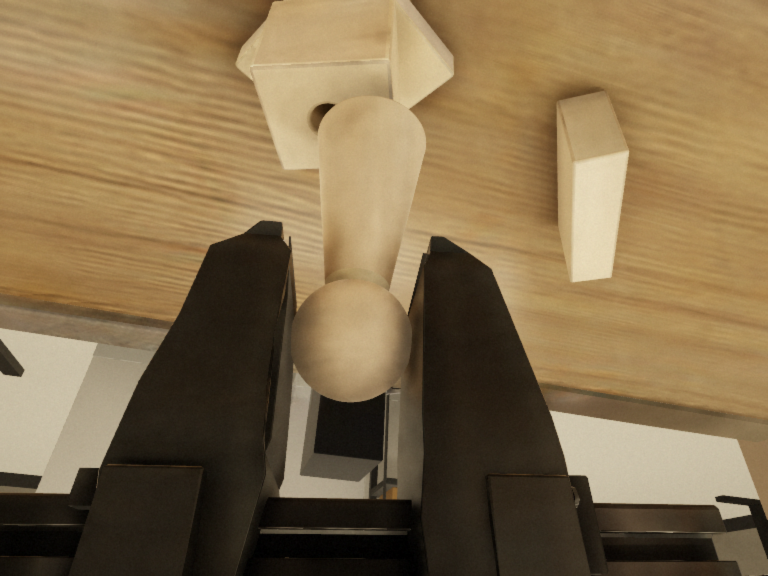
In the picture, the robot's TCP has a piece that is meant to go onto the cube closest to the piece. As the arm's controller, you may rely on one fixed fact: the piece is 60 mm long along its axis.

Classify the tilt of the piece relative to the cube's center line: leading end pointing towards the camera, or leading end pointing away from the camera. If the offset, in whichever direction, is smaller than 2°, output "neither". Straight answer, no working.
neither
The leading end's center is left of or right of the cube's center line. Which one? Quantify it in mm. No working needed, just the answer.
10.3 mm right
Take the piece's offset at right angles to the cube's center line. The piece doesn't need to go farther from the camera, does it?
Yes, it does.
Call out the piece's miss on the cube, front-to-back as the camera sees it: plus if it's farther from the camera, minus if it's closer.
-2.7 mm
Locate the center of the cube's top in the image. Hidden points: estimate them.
x=329, y=121
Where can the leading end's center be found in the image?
x=372, y=142
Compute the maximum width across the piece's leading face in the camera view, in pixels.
108
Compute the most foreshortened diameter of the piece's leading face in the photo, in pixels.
87
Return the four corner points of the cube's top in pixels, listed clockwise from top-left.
x=246, y=66, x=390, y=58, x=398, y=167, x=281, y=171
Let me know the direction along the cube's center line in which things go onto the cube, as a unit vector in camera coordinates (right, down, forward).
[0.04, -0.82, 0.57]
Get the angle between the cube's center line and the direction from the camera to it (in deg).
37
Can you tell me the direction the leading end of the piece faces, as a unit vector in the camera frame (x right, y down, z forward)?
[0.05, -0.83, 0.55]
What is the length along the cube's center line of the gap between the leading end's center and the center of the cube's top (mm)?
8.4
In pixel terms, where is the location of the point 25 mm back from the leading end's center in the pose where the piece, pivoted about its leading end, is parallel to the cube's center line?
x=365, y=224
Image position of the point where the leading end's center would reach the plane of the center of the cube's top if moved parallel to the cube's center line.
x=373, y=118
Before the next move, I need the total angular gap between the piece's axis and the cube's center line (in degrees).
1
